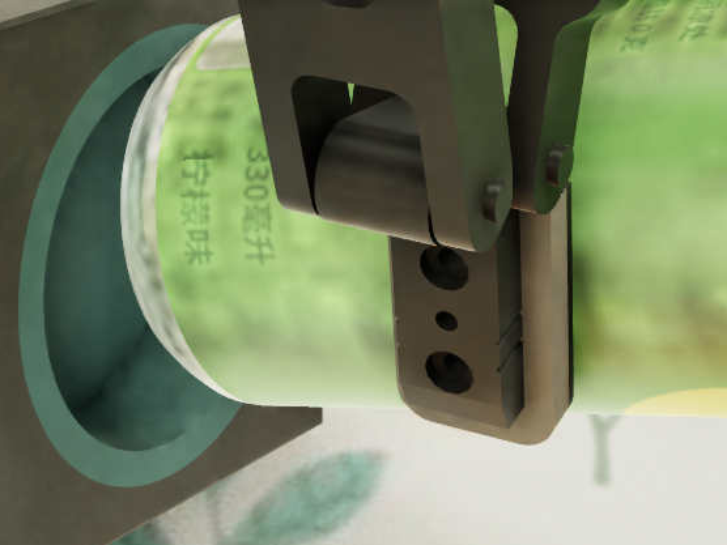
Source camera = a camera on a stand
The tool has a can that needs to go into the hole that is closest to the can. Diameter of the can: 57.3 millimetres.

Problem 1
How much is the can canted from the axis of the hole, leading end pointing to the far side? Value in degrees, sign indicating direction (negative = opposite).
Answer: 1
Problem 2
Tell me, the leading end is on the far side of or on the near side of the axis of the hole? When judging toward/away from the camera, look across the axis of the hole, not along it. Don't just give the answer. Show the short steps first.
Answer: Leading end at (216, 210), hole at (168, 258)
Gap along the axis ≈ 4.6 mm
Pushed straight in, it lands at (191, 205)
Its miss has a component of 11.5 px to the far side
Scale that way ≈ 3.83 px/mm
Offset = 11.5 / 3.83 = 3.0 mm
Answer: Far side
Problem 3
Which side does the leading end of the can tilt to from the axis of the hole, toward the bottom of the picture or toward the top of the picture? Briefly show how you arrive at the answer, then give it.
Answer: Leading end at (216, 210)
50 mm back along its center line: (516, 203)
If it were straight, that would be at (511, 270)
The difference has a component of 66.7 px toward the top of the picture
At about 7.28 px/mm, that's 66.7 / 7.28 = 9.2 mm
Its rear end leans asin(9.2 / 50) = 11° that way, so its leading end points toward the bottom of the picture
Answer: Down
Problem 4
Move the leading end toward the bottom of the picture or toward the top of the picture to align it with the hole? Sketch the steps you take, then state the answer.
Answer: Leading end at (216, 210), hole at (168, 258)
Gap along the axis ≈ 4.6 mm
Pushed straight in, it lands at (191, 205)
Its miss has a component of 56.6 px toward the top of the picture
Scale that way ≈ 6.74 px/mm
Offset = 56.6 / 6.74 = 8.4 mm
Answer: Down
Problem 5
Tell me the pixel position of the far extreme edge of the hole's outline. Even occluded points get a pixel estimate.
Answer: (272, 278)
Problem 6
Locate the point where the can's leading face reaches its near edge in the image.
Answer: (115, 188)
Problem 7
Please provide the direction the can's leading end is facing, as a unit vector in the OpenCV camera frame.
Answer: [-0.83, -0.02, 0.56]
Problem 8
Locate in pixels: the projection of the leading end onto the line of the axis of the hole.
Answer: (193, 263)
